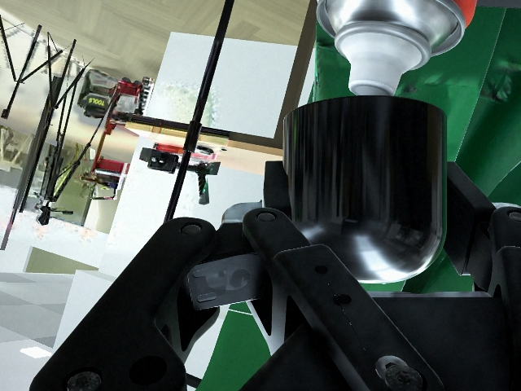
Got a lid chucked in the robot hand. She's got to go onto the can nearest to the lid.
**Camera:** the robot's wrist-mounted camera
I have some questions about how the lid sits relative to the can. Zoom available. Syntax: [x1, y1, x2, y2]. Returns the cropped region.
[220, 10, 520, 310]
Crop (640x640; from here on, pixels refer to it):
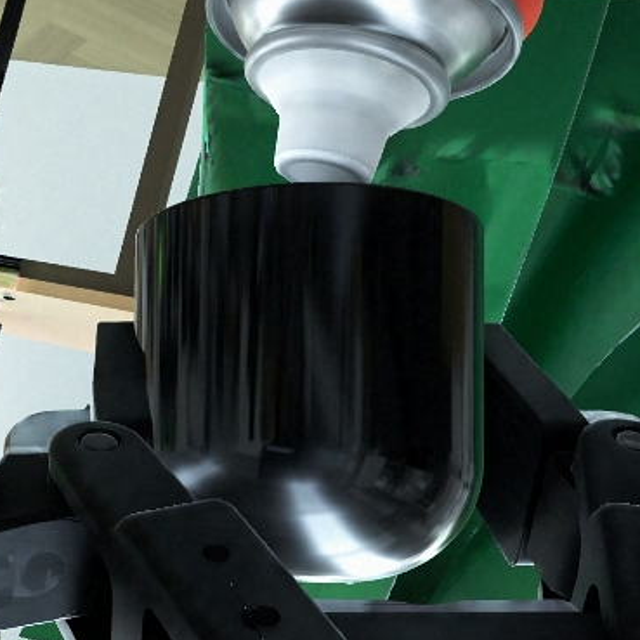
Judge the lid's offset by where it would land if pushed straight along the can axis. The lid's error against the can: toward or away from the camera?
Away
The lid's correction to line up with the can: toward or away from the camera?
Toward
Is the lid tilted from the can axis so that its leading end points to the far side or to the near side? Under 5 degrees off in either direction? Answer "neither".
neither
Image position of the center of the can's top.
[321, 176]
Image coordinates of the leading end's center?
[303, 241]
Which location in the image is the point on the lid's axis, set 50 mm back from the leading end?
[301, 560]
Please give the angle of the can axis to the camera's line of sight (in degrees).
70 degrees
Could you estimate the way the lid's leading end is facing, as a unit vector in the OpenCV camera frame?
[0.04, -0.99, 0.15]
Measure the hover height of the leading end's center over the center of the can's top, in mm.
10.3 mm
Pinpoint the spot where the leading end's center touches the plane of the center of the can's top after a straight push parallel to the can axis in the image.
[318, 179]
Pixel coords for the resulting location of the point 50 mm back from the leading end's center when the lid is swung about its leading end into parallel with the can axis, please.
[228, 549]
